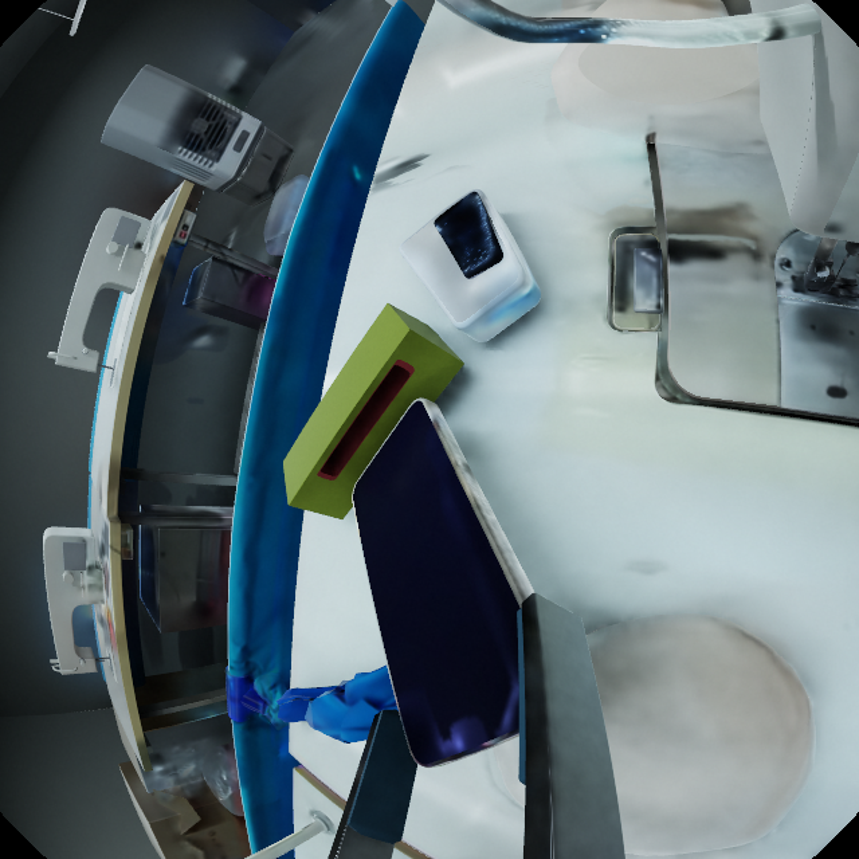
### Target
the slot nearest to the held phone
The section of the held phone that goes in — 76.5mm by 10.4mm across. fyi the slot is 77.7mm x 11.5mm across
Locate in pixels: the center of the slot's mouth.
(362, 424)

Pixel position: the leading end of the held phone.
(389, 446)

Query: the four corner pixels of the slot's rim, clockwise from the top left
(395, 363), (412, 373), (336, 477), (319, 471)

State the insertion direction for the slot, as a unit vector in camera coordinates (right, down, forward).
[-0.35, -0.58, 0.74]

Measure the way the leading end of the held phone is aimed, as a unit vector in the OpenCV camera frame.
[-0.27, -0.59, 0.76]

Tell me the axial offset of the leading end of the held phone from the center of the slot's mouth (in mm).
8.1

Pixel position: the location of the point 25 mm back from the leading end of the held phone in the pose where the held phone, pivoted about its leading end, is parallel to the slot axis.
(402, 476)

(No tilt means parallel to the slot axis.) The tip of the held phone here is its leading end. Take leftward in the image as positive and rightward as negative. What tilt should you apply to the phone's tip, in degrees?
5°

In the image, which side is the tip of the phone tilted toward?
Right

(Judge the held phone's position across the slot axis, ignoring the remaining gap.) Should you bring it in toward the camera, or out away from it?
In toward the camera

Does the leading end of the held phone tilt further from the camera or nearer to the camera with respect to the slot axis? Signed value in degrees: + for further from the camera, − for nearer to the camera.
1

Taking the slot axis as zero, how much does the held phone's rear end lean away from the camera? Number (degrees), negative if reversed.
-1

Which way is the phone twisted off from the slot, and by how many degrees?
Counterclockwise, 4°

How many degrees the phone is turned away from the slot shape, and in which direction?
4° counterclockwise

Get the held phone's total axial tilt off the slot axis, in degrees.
5
